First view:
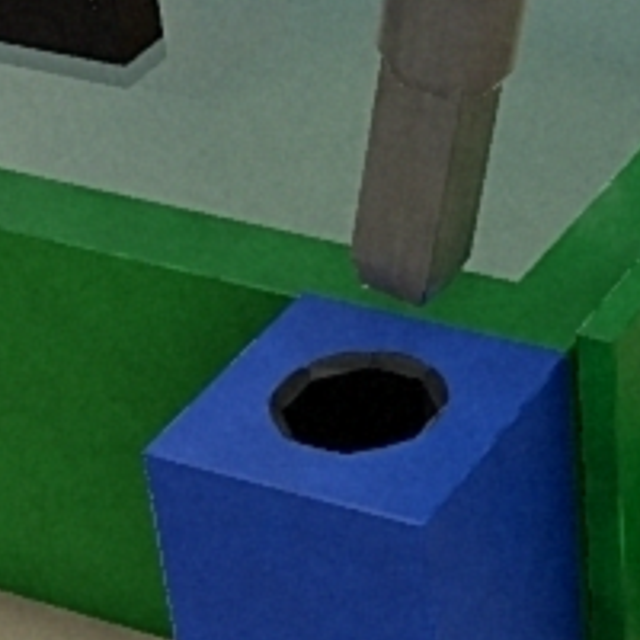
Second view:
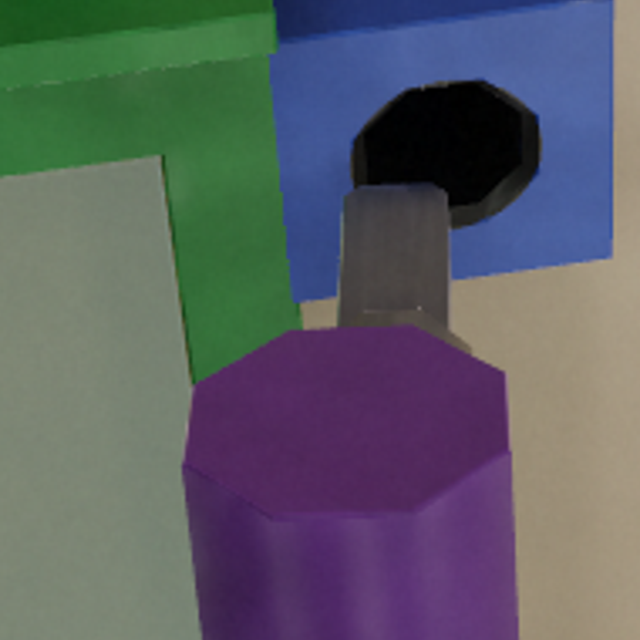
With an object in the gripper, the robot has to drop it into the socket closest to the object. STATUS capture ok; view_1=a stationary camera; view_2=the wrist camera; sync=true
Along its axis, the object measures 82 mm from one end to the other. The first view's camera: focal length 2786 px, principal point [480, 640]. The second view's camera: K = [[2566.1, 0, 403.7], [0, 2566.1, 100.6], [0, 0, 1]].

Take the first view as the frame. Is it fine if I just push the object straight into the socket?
Not yet. Swing the object's tail end 13° left, pivoting on its leading end. Shift the object 5.1 mm left and 3.1 mm towards the camera. Then guide it straight in.
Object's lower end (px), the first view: [405, 285]
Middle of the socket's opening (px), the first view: [358, 400]
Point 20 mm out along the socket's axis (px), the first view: [336, 202]
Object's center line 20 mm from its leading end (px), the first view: [441, 75]
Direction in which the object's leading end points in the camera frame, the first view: [-0.16, 0.80, 0.58]
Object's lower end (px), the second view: [397, 216]
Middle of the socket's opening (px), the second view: [446, 157]
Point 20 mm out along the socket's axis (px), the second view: [491, 323]
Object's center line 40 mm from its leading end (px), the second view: [393, 538]
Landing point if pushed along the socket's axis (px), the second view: [379, 141]
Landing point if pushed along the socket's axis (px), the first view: [414, 374]
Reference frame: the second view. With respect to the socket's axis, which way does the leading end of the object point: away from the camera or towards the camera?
Away
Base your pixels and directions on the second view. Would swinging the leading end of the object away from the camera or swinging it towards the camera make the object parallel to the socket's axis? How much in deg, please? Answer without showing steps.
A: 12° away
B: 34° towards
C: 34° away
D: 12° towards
D
